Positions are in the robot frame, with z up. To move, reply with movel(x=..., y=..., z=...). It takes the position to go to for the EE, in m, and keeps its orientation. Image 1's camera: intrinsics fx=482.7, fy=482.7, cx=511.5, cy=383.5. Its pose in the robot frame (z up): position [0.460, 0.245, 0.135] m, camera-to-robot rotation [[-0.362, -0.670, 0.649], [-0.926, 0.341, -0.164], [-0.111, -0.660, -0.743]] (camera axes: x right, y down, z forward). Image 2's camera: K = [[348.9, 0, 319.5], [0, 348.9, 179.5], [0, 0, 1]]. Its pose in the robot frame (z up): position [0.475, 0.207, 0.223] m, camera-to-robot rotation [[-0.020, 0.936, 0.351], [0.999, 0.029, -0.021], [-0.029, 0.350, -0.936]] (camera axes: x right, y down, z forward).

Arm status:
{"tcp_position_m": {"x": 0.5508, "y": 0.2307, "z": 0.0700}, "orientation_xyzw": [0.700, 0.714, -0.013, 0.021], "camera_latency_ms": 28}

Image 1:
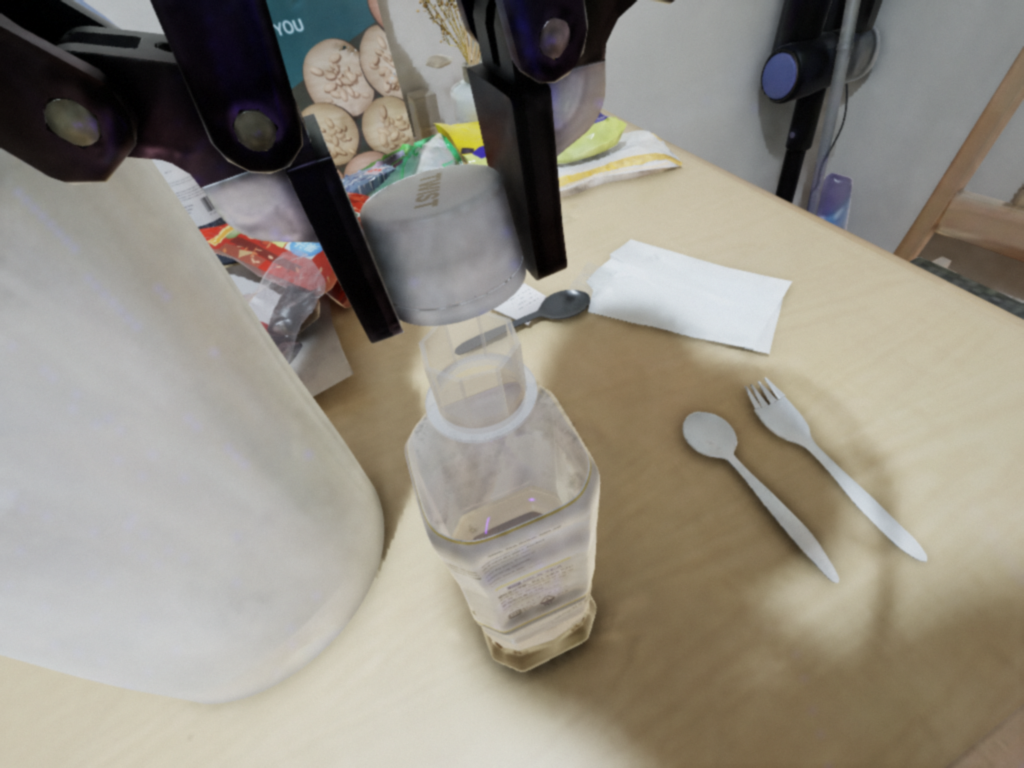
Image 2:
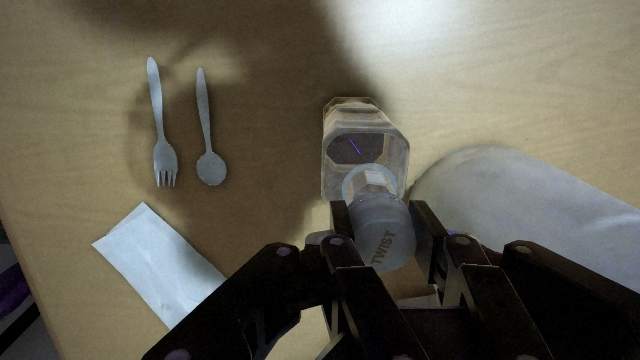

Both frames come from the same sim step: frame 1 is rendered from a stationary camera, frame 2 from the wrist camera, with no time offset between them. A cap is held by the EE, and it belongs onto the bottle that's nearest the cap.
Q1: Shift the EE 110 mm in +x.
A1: movel(x=0.6608, y=0.2307, z=0.0700)

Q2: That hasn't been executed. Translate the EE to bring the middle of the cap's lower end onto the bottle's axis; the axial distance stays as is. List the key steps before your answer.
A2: Now at {"x": 0.5508, "y": 0.2307, "z": 0.0700}
Move by {"x": 0.0000, "y": 0.0007, "z": 0.0000}
x: 0.5508 + 0.0000 = 0.5508
y: 0.2307 + 0.0007 = 0.2314
z: 0.0700 + 0.0000 = 0.0700
Final answer: movel(x=0.5508, y=0.2314, z=0.0700)
